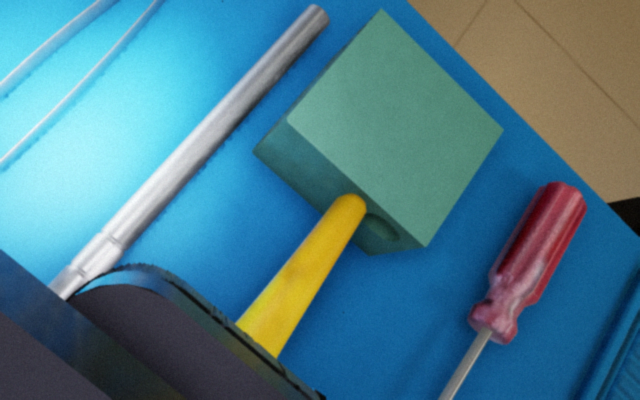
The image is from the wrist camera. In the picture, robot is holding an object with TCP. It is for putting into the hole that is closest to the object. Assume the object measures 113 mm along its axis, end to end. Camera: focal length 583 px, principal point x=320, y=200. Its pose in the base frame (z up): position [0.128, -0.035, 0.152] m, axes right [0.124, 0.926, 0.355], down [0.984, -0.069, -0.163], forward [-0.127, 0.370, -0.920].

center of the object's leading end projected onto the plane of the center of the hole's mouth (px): x=358, y=196

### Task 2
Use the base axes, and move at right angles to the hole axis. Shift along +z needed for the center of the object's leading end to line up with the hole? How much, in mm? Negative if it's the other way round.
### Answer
-4.9

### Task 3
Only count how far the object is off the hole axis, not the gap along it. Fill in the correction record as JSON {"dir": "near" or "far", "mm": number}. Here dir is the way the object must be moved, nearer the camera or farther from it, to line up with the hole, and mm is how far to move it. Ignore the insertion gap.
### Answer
{"dir": "far", "mm": 7.4}

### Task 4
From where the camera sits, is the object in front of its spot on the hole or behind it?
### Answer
in front
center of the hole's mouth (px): x=380, y=227

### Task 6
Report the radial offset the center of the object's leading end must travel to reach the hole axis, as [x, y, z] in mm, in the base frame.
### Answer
[7.2, 7.1, -4.9]

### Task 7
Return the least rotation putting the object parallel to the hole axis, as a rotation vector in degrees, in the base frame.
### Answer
[1, 1, 0]

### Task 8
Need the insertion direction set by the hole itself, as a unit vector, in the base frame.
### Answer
[-0.70, 0.71, 0.00]
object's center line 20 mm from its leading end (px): x=306, y=266

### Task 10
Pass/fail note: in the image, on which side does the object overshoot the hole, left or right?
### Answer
Left
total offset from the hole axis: 11.3 mm
